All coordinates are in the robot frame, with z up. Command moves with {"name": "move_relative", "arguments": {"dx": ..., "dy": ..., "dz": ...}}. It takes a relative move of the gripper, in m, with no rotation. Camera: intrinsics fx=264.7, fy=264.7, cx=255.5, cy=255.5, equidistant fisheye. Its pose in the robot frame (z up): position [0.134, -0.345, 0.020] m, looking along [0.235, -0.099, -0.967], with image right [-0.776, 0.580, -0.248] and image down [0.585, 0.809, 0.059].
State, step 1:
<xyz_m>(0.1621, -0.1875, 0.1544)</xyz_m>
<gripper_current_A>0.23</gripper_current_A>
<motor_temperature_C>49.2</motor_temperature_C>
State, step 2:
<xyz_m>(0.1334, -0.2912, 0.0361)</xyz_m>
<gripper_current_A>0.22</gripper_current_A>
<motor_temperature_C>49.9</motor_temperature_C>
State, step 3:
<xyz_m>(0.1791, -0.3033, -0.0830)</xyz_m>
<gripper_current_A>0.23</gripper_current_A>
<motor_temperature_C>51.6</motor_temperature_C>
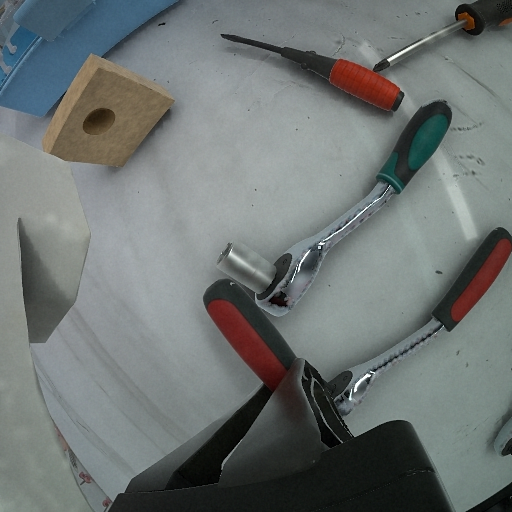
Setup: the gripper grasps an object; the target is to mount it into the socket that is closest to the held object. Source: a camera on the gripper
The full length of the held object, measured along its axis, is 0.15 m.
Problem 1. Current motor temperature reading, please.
51.6 C
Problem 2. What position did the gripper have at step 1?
(0.1621, -0.1875, 0.1544)
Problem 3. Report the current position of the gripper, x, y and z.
(0.1791, -0.3033, -0.0830)
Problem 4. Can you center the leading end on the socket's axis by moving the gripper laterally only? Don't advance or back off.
{"name": "move_relative", "arguments": {"dx": 0.0062, "dy": 0.0000, "dz": 0.0029}}
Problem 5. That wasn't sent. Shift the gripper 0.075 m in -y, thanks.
{"name": "move_relative", "arguments": {"dx": 0.0000, "dy": -0.0750, "dz": 0.0000}}
